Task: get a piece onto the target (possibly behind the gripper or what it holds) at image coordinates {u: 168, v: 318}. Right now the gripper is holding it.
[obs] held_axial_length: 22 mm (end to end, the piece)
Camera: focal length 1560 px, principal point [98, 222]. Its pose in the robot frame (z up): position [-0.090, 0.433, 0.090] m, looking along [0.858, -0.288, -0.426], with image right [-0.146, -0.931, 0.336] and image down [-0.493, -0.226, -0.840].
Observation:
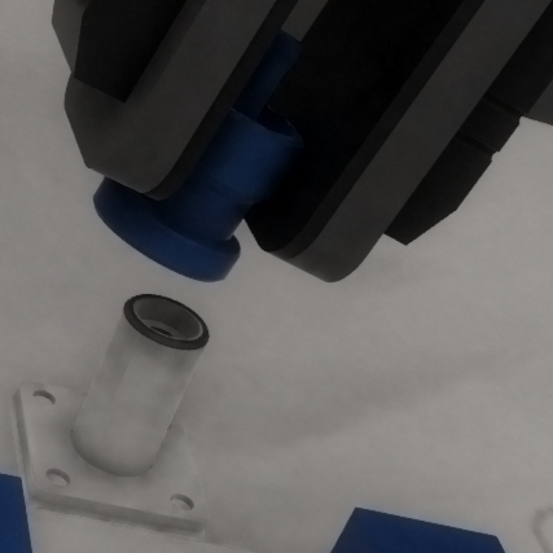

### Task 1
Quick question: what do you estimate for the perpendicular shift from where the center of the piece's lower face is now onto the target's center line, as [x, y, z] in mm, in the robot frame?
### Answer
[-3.3, -2.7, 0.0]
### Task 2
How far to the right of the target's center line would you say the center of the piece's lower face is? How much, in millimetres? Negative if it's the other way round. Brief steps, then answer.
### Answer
Leading end at [157, 239], target at [168, 318]
Gap along the axis ≈ 5.9 mm
Pushed straight on, it lands at [135, 292]
Its miss has a component of 40.4 px to the left
Scale that way ≈ 10.79 px/mm
Offset = 40.4 / 10.79 = 3.7 mm
Final answer: -3.7
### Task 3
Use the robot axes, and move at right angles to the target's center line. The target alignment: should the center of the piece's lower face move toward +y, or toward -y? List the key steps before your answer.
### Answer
Move to the right ≈ 3.7 mm, along [-0.37, -0.93, 0.00]
Move away from the viewer ≈ -2.1 mm, along [0.93, -0.37, 0.00]
y: 3.7 × -0.93 + -2.1 × -0.37 = -2.7 mm
Final answer: -y
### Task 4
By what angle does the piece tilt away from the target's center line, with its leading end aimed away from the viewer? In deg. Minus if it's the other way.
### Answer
-9
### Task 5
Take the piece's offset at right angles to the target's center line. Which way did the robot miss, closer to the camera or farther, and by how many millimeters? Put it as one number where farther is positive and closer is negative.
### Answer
+2.1 mm
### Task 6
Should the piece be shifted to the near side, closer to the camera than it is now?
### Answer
Yes
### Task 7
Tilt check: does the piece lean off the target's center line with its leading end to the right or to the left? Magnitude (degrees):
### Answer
9° left
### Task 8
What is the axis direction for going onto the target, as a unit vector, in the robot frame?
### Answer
[0.00, 0.00, -1.00]
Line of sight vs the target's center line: 63°
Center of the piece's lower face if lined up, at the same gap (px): [191, 264]
